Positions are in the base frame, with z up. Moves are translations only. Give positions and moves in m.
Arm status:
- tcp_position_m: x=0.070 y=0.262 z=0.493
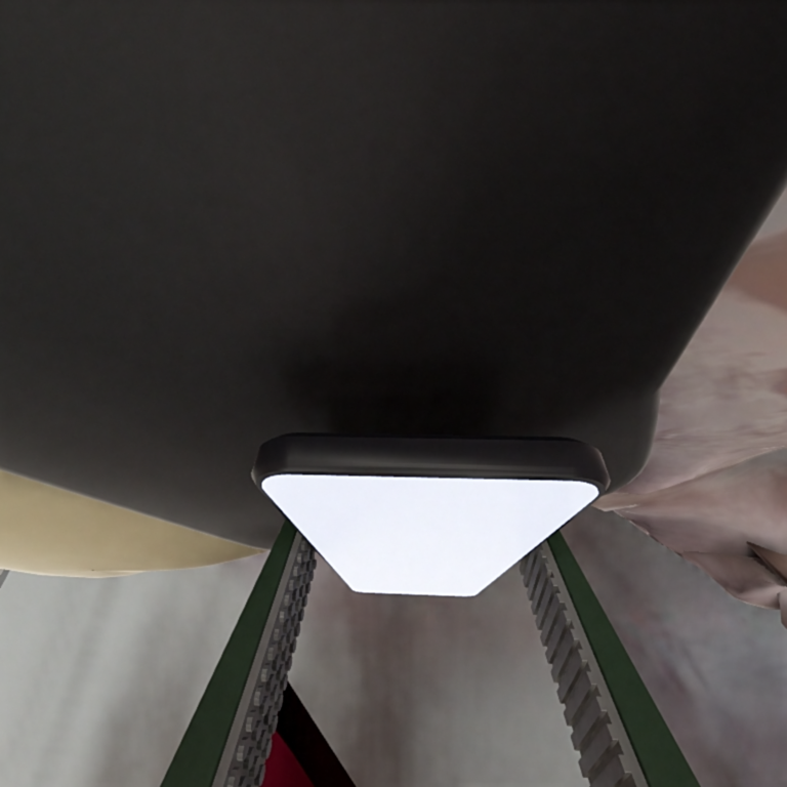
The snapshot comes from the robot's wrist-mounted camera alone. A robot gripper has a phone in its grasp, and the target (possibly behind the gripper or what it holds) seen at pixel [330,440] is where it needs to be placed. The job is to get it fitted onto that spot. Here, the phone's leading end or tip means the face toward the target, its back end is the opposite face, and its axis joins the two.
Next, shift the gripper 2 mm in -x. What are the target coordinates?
x=0.068 y=0.262 z=0.493
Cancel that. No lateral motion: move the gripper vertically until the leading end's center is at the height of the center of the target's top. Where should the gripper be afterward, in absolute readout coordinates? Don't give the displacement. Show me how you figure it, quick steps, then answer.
Now at x=0.070 y=0.262 z=0.493
Move by x=0.000 y=0.000 z=-0.036
x: 0.070 + 0.000 = 0.070
y: 0.262 + 0.000 = 0.262
z: 0.493 - 0.036 = 0.457
Answer: x=0.070 y=0.262 z=0.457
